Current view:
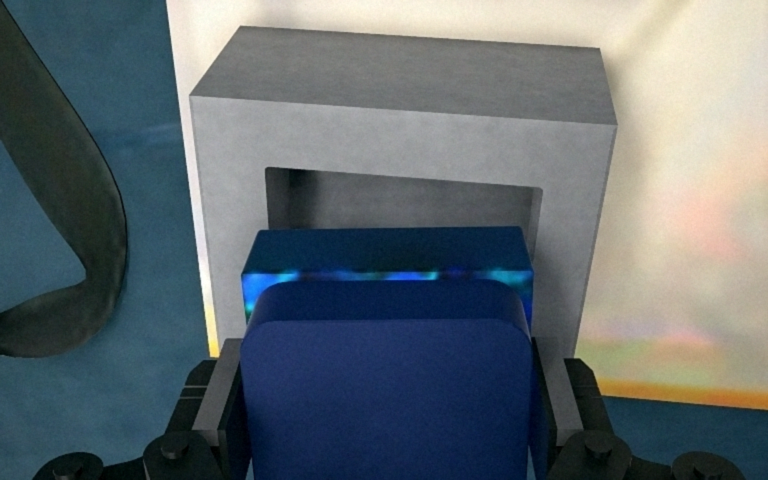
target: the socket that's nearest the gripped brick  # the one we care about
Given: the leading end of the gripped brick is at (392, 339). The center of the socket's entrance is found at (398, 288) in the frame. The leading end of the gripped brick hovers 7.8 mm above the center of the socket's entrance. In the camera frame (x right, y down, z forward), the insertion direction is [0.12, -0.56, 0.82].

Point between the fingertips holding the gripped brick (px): (391, 373)
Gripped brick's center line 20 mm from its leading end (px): (390, 384)
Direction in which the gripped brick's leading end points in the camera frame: [0.03, -0.42, 0.91]
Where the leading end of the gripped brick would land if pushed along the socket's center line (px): (395, 320)
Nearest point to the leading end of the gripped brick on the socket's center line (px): (394, 307)
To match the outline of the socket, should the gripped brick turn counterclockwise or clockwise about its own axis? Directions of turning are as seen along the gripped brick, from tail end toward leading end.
Clockwise
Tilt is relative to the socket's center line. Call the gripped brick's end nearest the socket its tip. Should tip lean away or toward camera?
toward
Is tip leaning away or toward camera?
away
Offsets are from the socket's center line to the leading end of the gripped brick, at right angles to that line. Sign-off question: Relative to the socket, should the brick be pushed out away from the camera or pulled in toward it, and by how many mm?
In toward the camera, 10.4 mm
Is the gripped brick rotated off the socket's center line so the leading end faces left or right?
Left
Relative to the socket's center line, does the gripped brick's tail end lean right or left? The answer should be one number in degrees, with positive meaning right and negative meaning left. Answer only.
4
